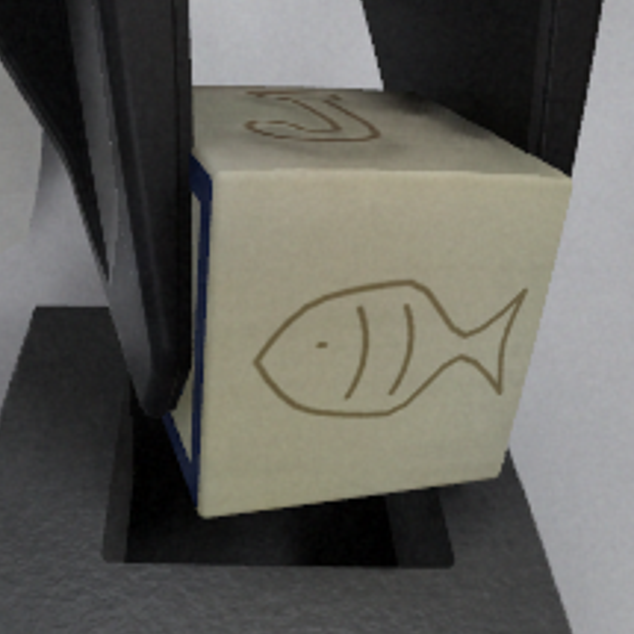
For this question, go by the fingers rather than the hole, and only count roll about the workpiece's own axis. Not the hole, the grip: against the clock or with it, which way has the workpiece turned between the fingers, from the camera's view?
against

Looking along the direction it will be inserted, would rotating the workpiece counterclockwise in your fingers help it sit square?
No

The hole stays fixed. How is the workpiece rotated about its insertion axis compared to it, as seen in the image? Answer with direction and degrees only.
counterclockwise 15 degrees

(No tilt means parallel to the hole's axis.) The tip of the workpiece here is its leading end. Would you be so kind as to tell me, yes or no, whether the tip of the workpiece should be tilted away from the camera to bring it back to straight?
Yes

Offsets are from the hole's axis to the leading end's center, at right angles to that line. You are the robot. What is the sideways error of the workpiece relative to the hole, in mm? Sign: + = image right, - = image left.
+2.7 mm

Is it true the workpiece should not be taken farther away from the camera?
Yes

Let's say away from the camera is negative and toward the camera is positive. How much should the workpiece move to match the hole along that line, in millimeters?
+2.8 mm

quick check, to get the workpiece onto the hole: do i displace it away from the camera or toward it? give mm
toward the camera, 2.8 mm
